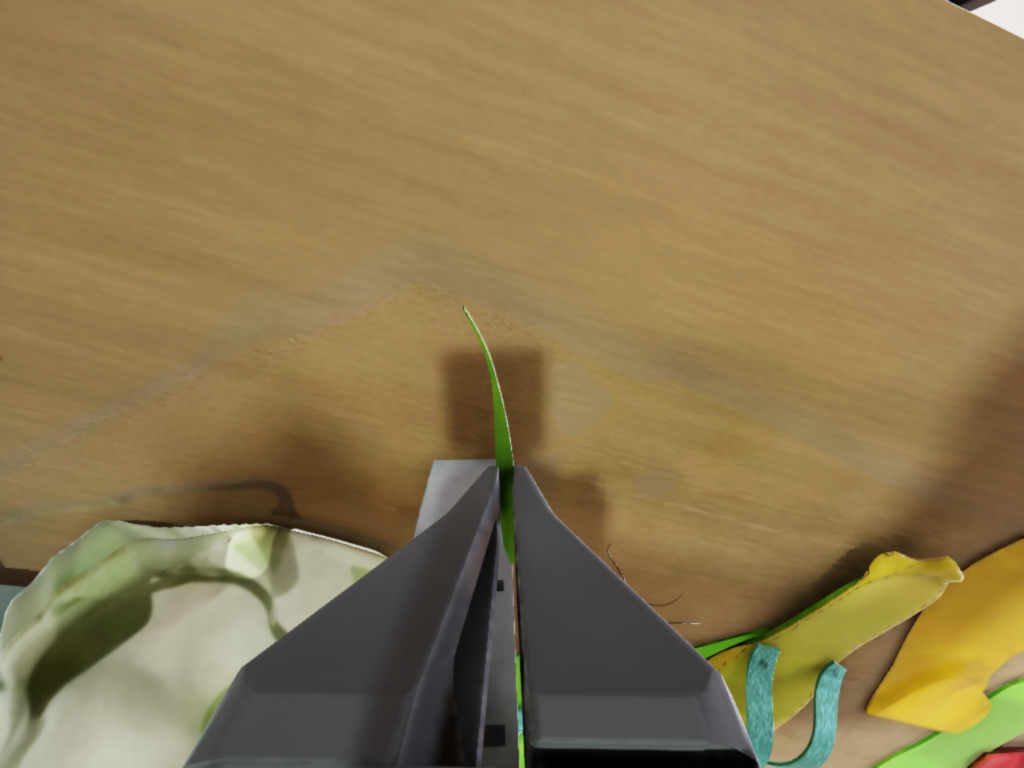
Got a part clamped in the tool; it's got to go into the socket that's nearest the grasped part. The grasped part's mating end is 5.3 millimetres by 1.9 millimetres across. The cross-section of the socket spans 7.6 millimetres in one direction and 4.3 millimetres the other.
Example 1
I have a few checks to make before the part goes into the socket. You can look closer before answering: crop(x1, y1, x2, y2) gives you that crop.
crop(430, 490, 570, 630)
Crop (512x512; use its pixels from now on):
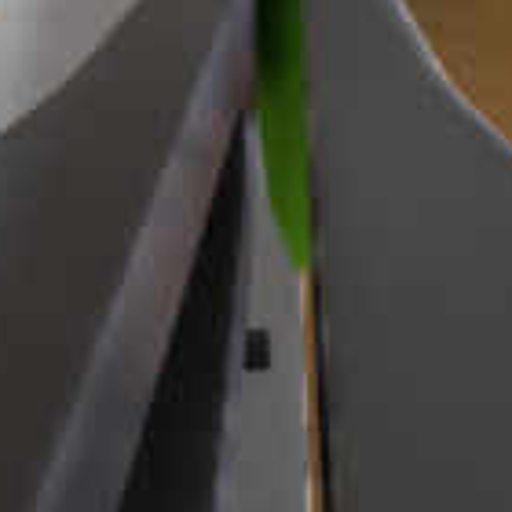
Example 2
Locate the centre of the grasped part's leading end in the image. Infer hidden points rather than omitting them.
[307, 258]
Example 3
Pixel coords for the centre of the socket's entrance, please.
[227, 350]
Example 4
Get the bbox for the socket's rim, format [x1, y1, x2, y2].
[184, 329, 269, 372]
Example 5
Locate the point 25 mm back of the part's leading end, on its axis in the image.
[280, 30]
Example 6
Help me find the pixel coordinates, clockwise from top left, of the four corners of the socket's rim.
[186, 331], [269, 329], [269, 370], [184, 372]
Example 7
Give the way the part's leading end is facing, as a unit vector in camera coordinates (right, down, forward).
[0.09, 0.91, 0.41]
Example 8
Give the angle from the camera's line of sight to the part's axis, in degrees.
42 deg
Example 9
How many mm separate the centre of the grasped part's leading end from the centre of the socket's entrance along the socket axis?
12 mm
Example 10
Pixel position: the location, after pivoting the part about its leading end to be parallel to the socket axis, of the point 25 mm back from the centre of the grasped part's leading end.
[308, 26]
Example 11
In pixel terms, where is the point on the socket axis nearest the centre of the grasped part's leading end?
[224, 249]
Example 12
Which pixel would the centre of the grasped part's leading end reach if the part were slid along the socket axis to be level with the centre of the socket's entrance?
[306, 360]
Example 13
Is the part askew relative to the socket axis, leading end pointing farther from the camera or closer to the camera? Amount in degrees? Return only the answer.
Farther, 1 deg
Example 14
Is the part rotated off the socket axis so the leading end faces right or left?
Right
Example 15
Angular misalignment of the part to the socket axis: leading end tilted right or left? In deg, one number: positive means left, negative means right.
-5
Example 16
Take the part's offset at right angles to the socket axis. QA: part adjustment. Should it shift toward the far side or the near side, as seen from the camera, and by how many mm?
Far side, 1 mm
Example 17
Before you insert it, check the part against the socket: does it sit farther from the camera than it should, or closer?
Closer
